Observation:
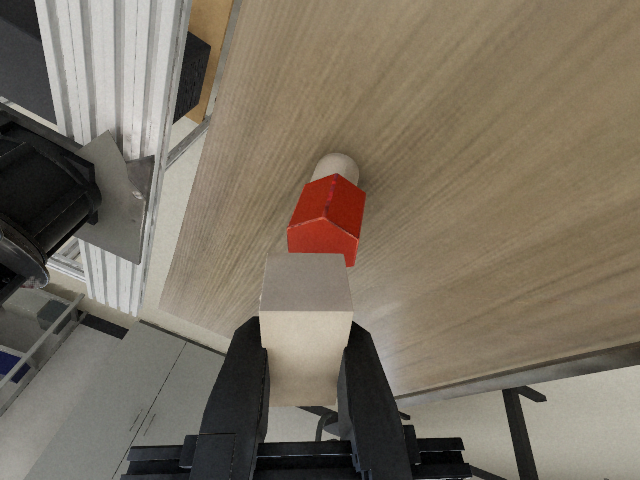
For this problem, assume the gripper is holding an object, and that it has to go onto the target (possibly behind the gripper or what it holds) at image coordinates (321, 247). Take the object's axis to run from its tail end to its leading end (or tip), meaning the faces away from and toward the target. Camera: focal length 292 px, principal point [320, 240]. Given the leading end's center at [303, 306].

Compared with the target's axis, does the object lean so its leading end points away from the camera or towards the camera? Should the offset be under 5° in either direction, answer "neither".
away
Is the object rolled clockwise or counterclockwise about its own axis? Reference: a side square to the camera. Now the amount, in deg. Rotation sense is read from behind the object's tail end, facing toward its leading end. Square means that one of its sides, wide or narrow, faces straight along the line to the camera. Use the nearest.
clockwise, 2°
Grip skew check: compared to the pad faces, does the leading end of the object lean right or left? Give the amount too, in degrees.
0°
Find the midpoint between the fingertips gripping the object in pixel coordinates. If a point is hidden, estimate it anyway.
[304, 330]
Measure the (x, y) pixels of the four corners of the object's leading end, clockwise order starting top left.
[267, 251], [344, 252], [330, 347], [272, 348]
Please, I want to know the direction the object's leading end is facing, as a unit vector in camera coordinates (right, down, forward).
[-0.05, -0.59, 0.80]
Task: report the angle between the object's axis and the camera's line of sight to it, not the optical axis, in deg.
49°
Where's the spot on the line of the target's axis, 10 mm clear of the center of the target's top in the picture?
[317, 261]
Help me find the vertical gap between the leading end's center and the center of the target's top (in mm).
39.0 mm
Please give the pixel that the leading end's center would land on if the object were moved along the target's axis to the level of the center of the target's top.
[321, 244]
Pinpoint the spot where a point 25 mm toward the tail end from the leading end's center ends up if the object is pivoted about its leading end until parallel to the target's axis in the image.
[287, 362]
